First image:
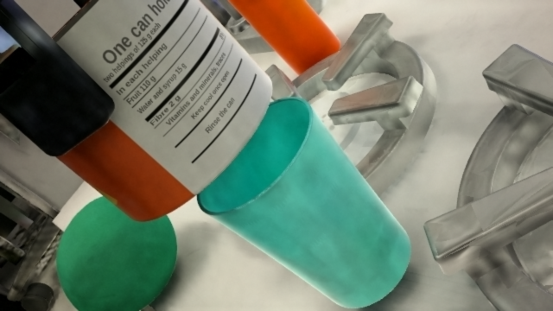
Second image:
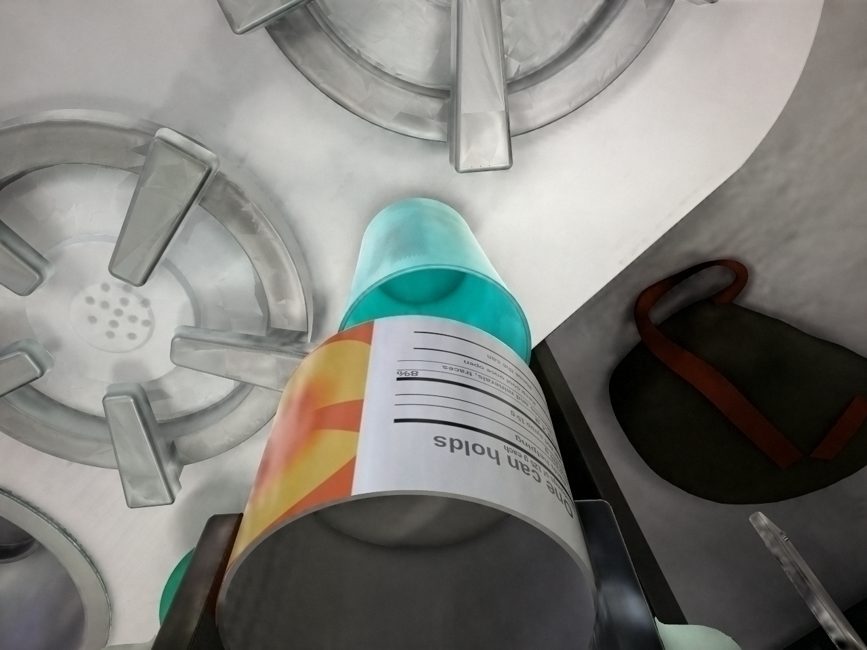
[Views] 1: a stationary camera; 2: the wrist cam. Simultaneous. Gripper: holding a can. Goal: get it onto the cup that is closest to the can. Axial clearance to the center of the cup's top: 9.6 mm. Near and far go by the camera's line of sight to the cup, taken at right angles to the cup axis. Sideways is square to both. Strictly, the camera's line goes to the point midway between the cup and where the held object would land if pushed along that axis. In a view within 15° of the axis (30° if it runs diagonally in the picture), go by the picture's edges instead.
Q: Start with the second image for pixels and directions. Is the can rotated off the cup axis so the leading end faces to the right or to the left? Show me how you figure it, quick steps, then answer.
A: Leading end at [413, 430]
50 mm back along its center line: [410, 607]
If it were straight, that would be at [429, 603]
The difference has a component of 19.6 px to the left
At about 5.68 px/mm, that's 19.6 / 5.68 = 3.5 mm
Its tail end leans asin(3.5 / 50) = 4° that way, so its leading end points to the right
=> Right
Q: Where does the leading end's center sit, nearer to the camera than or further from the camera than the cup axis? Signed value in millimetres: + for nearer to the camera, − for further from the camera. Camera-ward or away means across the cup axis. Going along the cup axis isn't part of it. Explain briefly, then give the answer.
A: The second image: leading end at [413, 430], cup at [434, 356]
The first image: leading end at [199, 145], cup at [251, 152]
Let g be the gap along the axis, d the offset away from the second image's camera, and s the offset to the right in the second image
s ≈ -7.2 mm
In the second image it looks 16.9 mm out along the axis: 0.52 g + 0.85 d + 0.04 s = 16.9
In the first image it looks 14.0 mm out along the axis: 0.9 g + 0.17 d - 0.41 s = 14.0
Solving: g = 9.6 mm, d = 14.4 mm
=> -14.4
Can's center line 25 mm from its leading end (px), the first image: [145, 93]
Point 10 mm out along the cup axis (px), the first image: [230, 132]
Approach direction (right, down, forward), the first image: [0.63, 0.62, 0.47]
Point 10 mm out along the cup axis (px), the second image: [437, 378]
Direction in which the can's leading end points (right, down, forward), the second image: [-0.01, -0.49, 0.87]
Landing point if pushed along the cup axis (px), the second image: [411, 407]
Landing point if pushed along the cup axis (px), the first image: [219, 163]
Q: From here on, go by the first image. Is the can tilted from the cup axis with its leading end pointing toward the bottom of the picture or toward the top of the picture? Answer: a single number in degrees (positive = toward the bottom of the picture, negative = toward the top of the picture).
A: 1
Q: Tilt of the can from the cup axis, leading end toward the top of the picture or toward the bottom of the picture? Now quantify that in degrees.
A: 1° down
